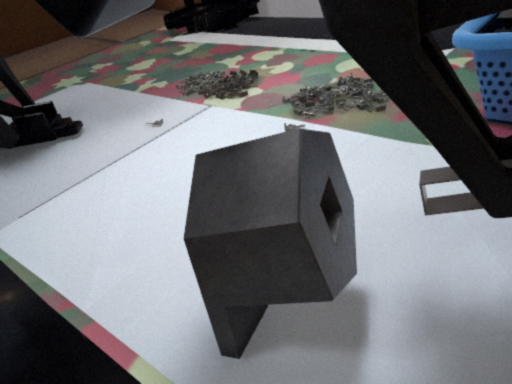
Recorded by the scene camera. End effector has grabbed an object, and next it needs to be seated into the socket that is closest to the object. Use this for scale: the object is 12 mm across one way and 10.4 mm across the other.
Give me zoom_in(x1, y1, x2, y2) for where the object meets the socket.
zoom_in(252, 70, 512, 330)
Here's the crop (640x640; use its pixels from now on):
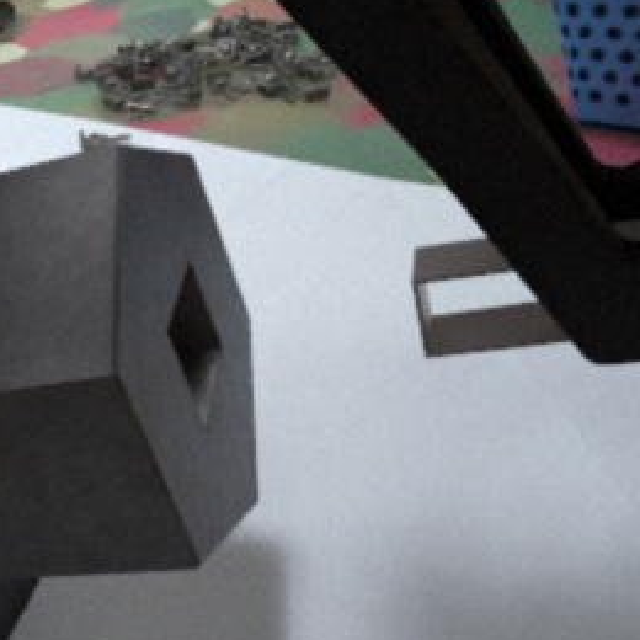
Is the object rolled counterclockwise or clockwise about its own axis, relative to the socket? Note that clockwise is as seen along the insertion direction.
clockwise
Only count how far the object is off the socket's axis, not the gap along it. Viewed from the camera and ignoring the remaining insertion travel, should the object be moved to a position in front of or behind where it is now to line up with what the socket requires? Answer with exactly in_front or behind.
in_front
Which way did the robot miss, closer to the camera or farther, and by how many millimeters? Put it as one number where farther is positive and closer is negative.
+5 mm
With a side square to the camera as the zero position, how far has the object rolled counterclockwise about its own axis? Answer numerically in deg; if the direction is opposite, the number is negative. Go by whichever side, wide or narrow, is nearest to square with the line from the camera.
22
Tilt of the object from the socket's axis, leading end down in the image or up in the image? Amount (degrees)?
up, 1°
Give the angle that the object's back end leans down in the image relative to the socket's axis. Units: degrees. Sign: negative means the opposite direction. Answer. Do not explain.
1
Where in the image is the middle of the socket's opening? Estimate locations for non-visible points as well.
[196, 340]
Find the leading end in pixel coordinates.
[419, 301]
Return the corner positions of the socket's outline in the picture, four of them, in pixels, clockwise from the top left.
[189, 258], [222, 348], [204, 426], [167, 332]
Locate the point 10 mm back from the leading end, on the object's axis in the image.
[505, 289]
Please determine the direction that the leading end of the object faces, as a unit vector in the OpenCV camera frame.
[-0.89, 0.14, 0.44]
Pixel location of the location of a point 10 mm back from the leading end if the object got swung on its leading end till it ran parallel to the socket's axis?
[505, 288]
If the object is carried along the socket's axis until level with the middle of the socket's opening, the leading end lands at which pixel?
[205, 335]
